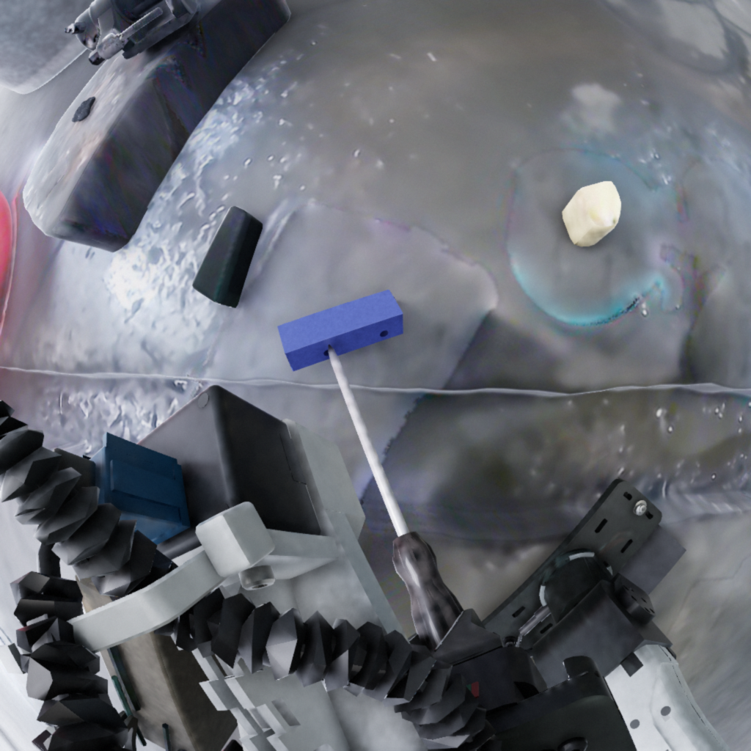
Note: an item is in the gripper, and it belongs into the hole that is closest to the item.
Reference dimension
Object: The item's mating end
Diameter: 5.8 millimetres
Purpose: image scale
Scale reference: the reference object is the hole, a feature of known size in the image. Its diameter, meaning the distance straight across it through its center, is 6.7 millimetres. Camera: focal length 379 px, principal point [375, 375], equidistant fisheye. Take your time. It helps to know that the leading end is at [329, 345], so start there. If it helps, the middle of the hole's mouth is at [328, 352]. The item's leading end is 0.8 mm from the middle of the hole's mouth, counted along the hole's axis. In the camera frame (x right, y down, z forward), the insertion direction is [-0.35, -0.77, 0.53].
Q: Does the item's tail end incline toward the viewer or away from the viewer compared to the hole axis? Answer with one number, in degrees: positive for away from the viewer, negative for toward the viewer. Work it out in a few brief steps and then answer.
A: If it were straight, the item would be seen about 51° from end-on
It's seen about 43° from end-on
Its tail end leans 51 - 43 = 8° toward the viewer, so its leading end points away from the viewer
Answer: -8
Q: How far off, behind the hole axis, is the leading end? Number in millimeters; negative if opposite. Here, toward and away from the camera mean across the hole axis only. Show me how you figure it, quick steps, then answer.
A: Leading end at [329, 345], hole at [328, 352]
Gap along the axis ≈ 0.8 mm
Pushed straight in, it lands at [328, 344]
Its miss has a component of 7.7 px toward the viewer
Scale that way ≈ 0.89 px/mm
Offset = 7.7 / 0.89 = 8.7 mm
Answer: -8.7
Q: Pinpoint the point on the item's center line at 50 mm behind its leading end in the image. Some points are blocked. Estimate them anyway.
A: [349, 398]
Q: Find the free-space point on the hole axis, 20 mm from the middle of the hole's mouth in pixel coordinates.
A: [336, 374]
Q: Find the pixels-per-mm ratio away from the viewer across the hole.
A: 0.9
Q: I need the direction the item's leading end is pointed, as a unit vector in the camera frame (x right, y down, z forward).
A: [-0.33, -0.69, 0.65]
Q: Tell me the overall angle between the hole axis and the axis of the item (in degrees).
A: 9 degrees
